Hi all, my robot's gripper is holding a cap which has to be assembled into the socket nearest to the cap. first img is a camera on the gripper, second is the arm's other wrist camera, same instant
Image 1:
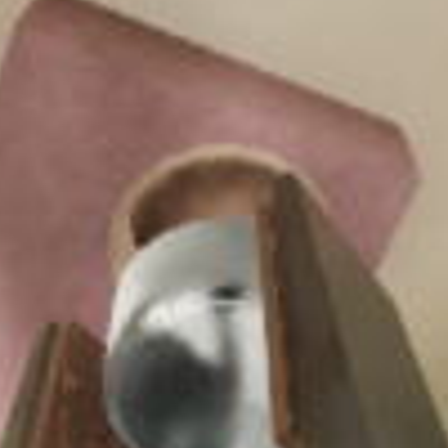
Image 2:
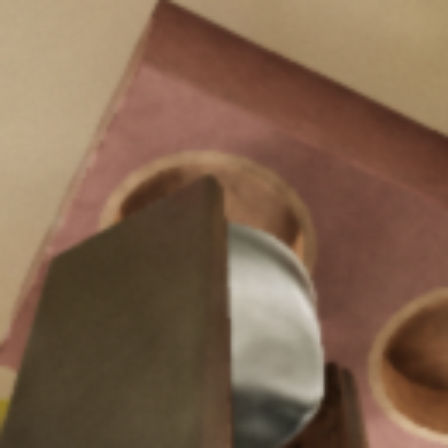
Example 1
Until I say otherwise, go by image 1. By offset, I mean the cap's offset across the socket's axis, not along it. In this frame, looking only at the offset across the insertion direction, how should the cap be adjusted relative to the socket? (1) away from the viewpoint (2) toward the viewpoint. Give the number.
2
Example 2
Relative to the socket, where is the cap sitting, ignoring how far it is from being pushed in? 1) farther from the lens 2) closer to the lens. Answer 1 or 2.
1
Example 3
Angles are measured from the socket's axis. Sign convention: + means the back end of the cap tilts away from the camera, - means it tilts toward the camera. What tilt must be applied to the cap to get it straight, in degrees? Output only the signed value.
-3.8
